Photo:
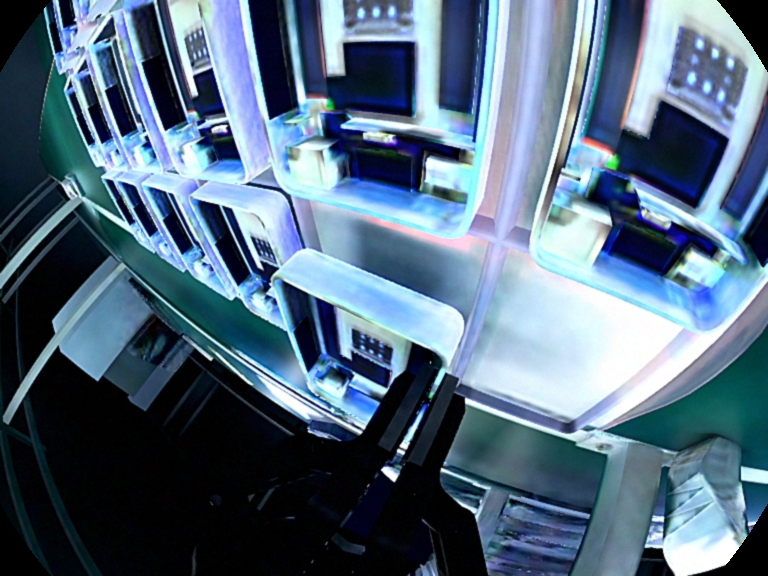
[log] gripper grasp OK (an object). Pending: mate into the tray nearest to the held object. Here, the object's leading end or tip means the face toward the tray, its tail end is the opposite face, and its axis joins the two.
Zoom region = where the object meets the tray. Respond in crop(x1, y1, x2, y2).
crop(190, 20, 580, 410)
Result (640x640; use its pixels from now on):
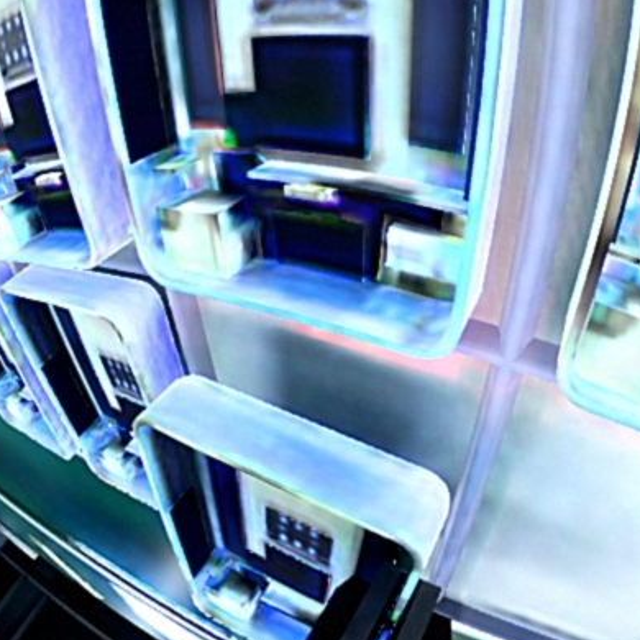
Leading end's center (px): (301, 544)
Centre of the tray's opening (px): (323, 478)
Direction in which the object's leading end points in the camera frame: [0.46, -0.64, 0.61]

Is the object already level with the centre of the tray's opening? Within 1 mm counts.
No
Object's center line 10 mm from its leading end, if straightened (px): (284, 571)
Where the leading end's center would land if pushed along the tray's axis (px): (331, 494)

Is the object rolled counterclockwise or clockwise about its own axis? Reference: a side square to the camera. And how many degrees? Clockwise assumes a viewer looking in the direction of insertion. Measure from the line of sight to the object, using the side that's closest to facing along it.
14° counterclockwise

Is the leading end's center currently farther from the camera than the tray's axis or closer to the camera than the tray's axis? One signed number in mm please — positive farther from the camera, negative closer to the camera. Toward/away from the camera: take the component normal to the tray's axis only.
5.5

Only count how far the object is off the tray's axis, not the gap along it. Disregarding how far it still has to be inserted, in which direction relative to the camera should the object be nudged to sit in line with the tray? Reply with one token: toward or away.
toward

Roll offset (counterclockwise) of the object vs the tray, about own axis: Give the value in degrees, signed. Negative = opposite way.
-5

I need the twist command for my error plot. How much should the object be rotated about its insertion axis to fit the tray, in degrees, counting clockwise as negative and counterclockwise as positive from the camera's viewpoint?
5°

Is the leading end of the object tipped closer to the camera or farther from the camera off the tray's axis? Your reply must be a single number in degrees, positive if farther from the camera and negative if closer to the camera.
4

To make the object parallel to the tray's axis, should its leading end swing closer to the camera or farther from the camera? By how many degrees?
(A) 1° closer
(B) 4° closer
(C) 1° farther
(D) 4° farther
B
